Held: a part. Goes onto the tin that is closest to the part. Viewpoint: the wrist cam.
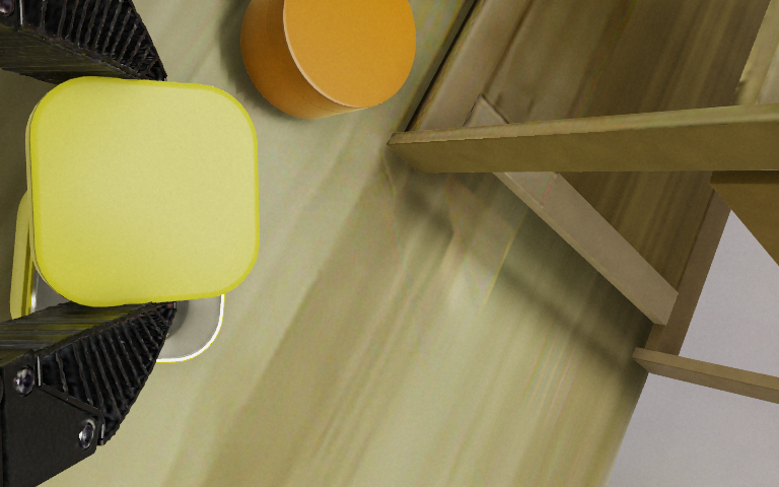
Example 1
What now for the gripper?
Tilt the part's back end 3 degrees right, pivoting on its leading end. Roll it 6 degrees clockwise, as seen from its back end. Shift the part 1.3 mm right and 20.7 mm down in the image. Then slide it straight on.
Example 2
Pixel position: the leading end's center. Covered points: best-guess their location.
(144, 193)
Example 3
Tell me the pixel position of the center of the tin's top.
(137, 268)
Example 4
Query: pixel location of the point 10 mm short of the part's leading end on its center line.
(154, 192)
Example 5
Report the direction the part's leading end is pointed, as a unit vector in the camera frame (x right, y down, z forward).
[-0.53, -0.05, 0.85]
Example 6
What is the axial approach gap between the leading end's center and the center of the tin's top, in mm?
12.8 mm
